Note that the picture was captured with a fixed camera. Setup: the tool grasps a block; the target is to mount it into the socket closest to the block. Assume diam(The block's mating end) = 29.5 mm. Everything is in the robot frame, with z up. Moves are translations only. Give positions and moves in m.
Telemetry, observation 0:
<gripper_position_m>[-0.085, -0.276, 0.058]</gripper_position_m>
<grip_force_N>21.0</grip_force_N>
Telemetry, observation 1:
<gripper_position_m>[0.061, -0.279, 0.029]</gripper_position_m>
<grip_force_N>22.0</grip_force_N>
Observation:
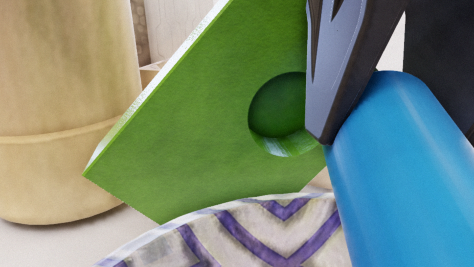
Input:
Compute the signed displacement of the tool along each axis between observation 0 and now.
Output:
[0.146, -0.003, -0.029]

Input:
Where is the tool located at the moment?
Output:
[0.061, -0.279, 0.029]
